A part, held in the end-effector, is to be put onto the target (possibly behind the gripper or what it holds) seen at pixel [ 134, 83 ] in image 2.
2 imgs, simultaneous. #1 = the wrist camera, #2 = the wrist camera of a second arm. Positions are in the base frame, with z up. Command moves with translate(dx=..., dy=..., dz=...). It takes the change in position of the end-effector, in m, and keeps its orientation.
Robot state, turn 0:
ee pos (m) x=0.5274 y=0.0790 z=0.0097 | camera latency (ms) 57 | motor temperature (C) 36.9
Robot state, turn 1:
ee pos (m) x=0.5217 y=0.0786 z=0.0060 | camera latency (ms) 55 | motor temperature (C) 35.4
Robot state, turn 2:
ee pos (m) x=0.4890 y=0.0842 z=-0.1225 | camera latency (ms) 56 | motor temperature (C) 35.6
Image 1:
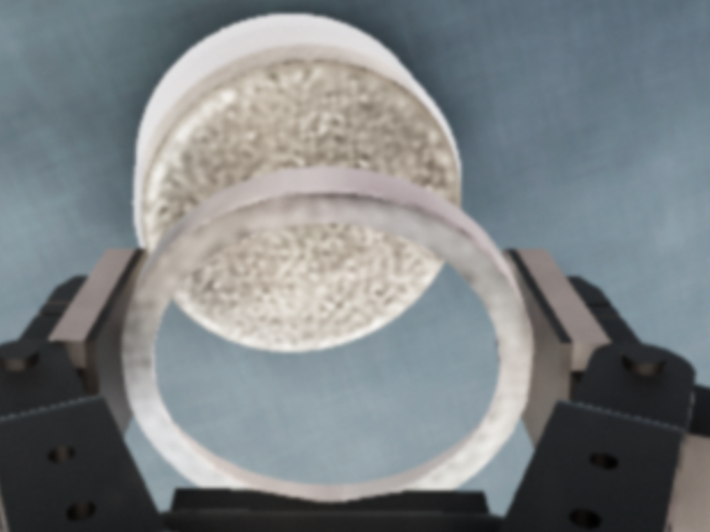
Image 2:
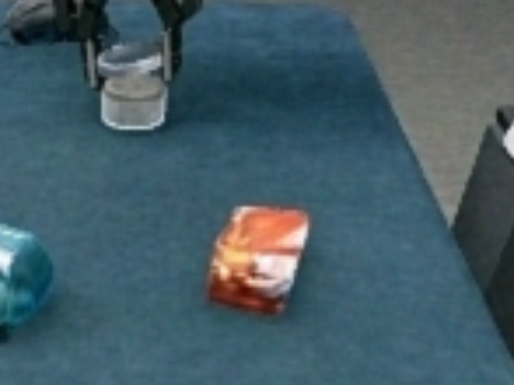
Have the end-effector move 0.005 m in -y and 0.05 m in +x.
translate(dx=0.0500, dy=-0.0050, dz=0.0000)
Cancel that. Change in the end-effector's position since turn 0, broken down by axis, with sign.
x=-0.0384 y=0.0052 z=-0.1322
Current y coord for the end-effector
0.0842
